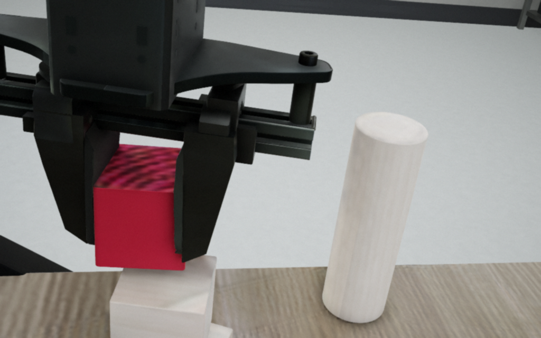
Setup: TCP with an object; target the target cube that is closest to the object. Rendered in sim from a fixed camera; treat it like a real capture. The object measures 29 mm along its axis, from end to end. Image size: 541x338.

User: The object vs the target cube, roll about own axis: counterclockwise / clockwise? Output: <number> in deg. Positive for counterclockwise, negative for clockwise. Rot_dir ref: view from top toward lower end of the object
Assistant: 7.1
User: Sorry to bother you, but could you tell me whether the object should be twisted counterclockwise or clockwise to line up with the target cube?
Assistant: Clockwise
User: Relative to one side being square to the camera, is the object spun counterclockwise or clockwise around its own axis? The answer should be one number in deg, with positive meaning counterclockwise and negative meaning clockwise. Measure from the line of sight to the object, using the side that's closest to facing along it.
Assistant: -5.5
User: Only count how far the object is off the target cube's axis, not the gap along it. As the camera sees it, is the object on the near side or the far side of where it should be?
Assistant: the far side
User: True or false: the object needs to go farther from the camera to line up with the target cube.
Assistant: False
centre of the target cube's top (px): [166, 276]
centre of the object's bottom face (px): [145, 242]
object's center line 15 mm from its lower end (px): [145, 205]
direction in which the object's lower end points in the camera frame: [-0.11, 0.87, 0.49]
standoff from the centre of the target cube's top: 4.7 mm
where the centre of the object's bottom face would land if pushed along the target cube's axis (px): [144, 253]
